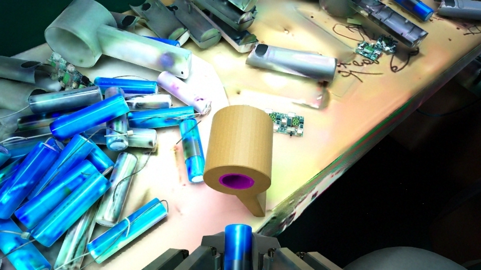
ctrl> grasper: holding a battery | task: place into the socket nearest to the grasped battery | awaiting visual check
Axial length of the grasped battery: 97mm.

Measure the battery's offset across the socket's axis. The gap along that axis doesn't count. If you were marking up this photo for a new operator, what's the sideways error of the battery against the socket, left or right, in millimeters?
Right, 4.2 mm
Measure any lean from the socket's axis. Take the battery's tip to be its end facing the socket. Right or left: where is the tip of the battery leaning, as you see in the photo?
left
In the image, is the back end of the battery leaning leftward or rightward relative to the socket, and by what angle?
Rightward, 4°
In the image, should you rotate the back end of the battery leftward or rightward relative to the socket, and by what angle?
Leftward, 4°
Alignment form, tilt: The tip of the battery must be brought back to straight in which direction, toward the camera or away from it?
The tip must be brought back 4° away from the camera.
